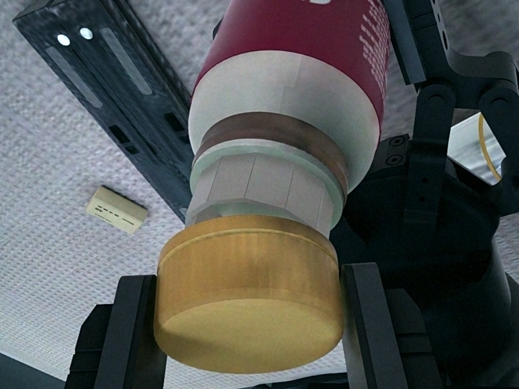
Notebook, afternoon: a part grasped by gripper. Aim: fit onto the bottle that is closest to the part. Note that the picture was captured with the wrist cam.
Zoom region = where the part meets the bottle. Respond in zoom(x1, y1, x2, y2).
zoom(100, 90, 390, 380)
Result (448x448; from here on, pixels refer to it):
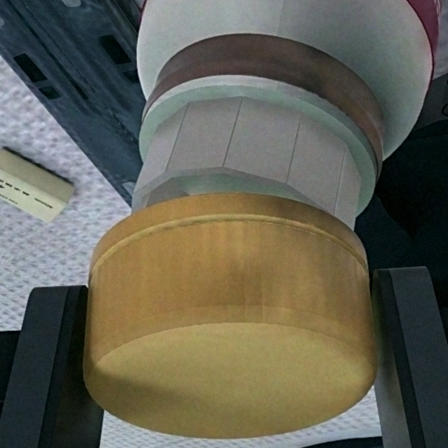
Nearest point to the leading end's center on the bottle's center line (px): (227, 273)
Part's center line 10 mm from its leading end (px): (230, 334)

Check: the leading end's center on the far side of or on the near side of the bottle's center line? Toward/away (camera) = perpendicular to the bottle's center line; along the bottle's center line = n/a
Near side

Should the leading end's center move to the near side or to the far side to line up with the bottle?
Far side

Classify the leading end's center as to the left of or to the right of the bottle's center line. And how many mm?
0 mm

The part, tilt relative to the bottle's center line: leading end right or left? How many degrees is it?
Left, 14 degrees
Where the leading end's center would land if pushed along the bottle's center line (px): (238, 235)
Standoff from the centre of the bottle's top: 6 mm
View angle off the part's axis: 60 degrees
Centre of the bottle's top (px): (236, 237)
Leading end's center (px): (229, 271)
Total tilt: 14 degrees
